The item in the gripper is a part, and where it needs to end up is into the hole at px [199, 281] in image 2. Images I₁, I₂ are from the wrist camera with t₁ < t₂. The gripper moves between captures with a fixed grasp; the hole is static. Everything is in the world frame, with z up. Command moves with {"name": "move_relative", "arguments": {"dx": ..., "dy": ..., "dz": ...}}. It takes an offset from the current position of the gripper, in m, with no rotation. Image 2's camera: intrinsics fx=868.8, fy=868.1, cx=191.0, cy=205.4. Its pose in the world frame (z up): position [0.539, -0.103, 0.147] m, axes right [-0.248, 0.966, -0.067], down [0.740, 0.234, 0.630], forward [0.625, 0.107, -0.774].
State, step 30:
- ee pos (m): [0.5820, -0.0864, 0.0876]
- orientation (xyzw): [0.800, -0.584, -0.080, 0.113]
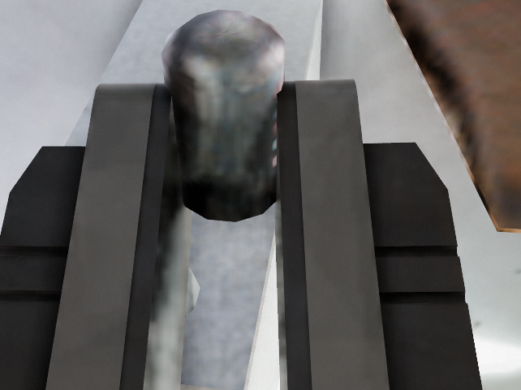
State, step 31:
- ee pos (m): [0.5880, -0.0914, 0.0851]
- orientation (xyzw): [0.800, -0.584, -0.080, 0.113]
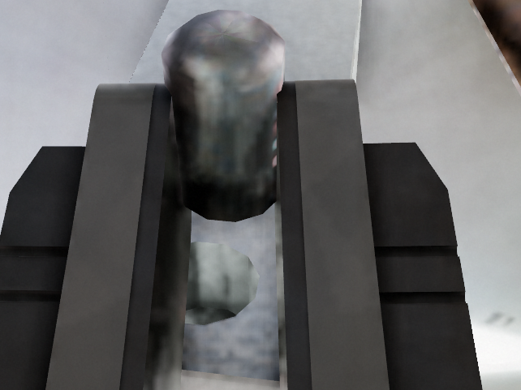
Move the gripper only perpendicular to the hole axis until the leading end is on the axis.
{"name": "move_relative", "arguments": {"dx": 0.0011, "dy": -0.0034, "dz": 0.0003}}
